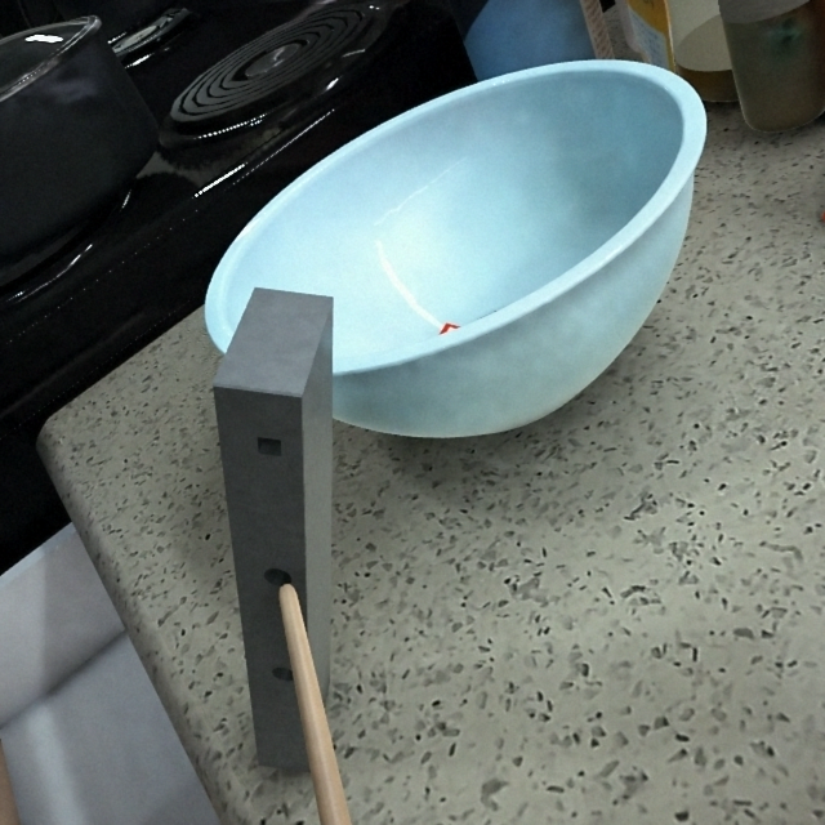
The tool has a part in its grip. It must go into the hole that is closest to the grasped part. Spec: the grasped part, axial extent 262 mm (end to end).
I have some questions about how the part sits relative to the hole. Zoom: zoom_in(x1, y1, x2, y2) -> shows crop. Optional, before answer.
zoom_in(170, 480, 400, 710)
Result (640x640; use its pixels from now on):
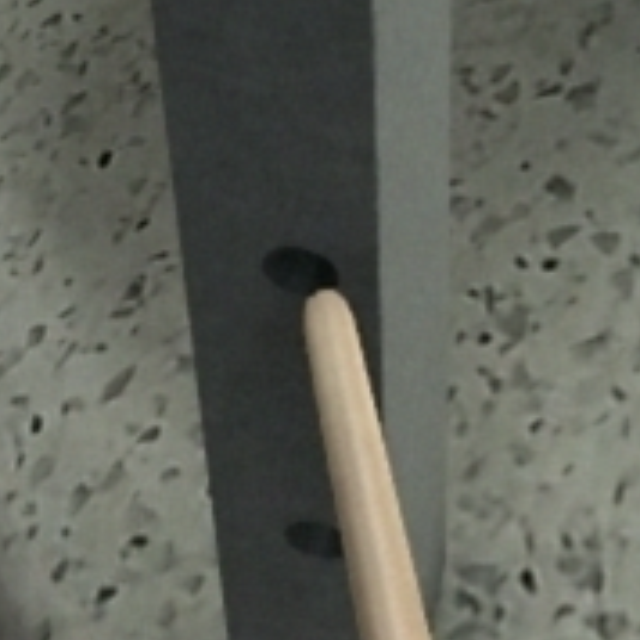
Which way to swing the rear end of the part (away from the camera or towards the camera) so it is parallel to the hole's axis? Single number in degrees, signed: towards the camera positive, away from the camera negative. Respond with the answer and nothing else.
+2
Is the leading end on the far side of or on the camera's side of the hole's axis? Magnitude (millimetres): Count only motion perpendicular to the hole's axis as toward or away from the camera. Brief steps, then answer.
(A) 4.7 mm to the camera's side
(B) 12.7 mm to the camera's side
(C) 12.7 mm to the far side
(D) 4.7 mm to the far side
Leading end at (322, 295), hole at (300, 271)
Gap along the axis ≈ 4.7 mm
Pushed straight in, it lands at (336, 244)
Its miss has a component of 35.7 px towards the camera
Scale that way ≈ 7.62 px/mm
Offset = 35.7 / 7.62 = 4.7 mm
Answer: A
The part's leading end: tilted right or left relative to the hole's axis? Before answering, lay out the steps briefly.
Leading end at (322, 295)
20 mm back along its center line: (375, 545)
If it were straight, that would be at (257, 535)
The difference has a component of 117.1 px right
At about 14.61 px/mm, that's 117.1 / 14.61 = 8.0 mm
Its rear end leans asin(8.0 / 20) = 24° that way, so its leading end points left
Answer: left
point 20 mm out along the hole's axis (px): (235, 501)
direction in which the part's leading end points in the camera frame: [-0.27, -0.74, 0.61]
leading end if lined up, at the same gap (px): (286, 322)
